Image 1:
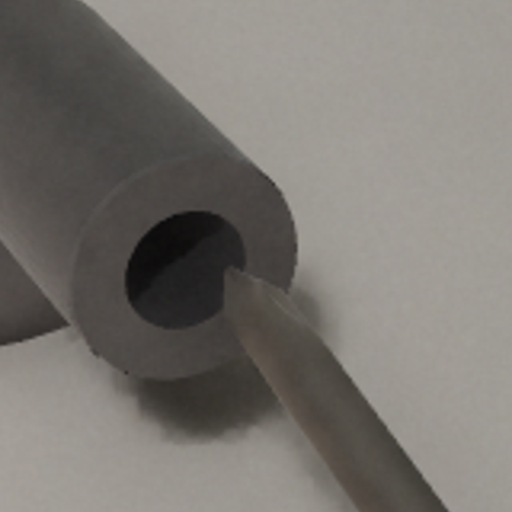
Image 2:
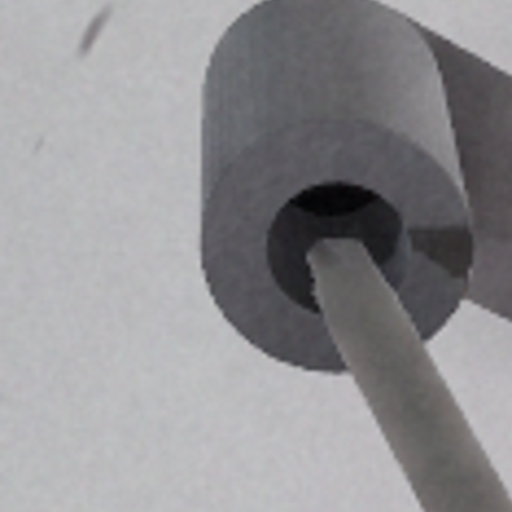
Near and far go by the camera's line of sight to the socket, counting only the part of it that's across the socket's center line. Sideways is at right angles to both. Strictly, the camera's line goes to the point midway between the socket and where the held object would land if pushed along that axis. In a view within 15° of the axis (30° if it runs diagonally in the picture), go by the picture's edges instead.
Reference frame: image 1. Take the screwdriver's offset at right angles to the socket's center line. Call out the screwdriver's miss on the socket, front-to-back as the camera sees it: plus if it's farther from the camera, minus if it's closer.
-1.5 mm
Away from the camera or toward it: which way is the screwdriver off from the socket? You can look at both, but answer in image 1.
toward
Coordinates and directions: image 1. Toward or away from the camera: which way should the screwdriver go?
Away from the camera
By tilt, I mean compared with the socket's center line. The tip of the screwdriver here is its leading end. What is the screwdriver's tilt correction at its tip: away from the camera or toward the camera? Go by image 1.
The tip needs 13° away from the camera.
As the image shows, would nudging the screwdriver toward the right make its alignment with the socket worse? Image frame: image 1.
Yes
